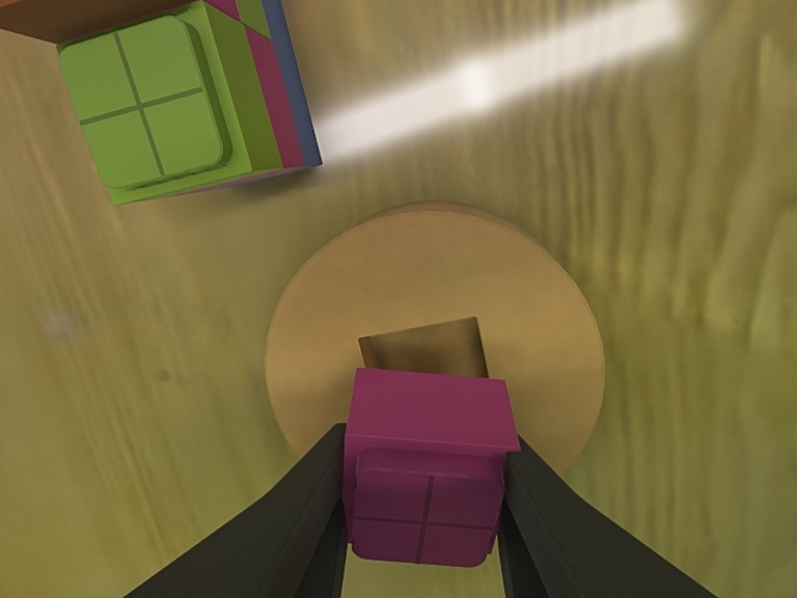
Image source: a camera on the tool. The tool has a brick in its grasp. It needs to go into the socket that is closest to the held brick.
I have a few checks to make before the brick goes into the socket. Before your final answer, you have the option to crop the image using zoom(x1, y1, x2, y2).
zoom(210, 248, 560, 598)
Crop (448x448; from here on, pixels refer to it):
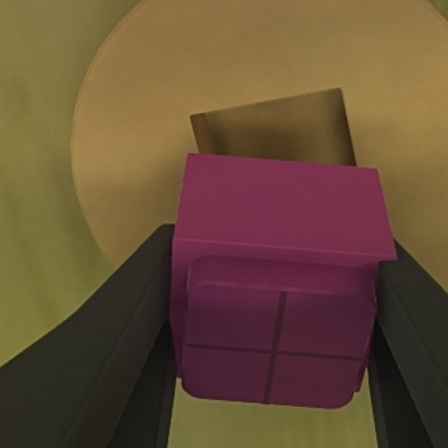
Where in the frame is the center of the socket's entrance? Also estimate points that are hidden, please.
[280, 172]
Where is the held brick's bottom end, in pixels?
[273, 230]
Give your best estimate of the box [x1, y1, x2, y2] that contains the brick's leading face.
[180, 152, 378, 298]
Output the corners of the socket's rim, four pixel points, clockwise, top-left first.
[188, 115], [341, 87], [369, 228], [224, 249]
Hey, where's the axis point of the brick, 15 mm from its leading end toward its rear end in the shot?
[273, 299]
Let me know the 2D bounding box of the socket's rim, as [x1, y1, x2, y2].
[188, 87, 369, 249]
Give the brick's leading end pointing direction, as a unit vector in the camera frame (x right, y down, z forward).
[0.03, -0.51, 0.86]
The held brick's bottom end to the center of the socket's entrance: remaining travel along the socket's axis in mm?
25 mm
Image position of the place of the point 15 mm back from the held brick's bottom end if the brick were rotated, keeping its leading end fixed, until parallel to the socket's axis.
[267, 280]
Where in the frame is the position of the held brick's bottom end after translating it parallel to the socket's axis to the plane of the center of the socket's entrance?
[280, 170]
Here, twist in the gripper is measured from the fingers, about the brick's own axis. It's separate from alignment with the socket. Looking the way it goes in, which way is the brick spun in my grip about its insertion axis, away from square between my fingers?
Clockwise
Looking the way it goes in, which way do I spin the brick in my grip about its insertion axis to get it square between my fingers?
Counterclockwise
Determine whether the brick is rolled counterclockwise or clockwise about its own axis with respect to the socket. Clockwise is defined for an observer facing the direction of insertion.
Clockwise
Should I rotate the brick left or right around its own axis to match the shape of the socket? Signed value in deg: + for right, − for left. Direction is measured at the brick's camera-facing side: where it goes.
-19
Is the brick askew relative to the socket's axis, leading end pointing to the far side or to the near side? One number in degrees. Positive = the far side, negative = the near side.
-14
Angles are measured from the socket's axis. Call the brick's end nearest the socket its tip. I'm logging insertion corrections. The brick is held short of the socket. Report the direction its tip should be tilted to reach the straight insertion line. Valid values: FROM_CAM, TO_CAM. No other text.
FROM_CAM
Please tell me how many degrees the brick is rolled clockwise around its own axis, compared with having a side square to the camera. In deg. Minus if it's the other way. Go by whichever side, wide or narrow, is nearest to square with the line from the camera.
6
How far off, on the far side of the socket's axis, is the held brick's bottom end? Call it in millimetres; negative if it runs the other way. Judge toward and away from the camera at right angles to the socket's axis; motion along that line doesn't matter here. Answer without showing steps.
0
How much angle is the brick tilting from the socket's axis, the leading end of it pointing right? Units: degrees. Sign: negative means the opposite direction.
-5
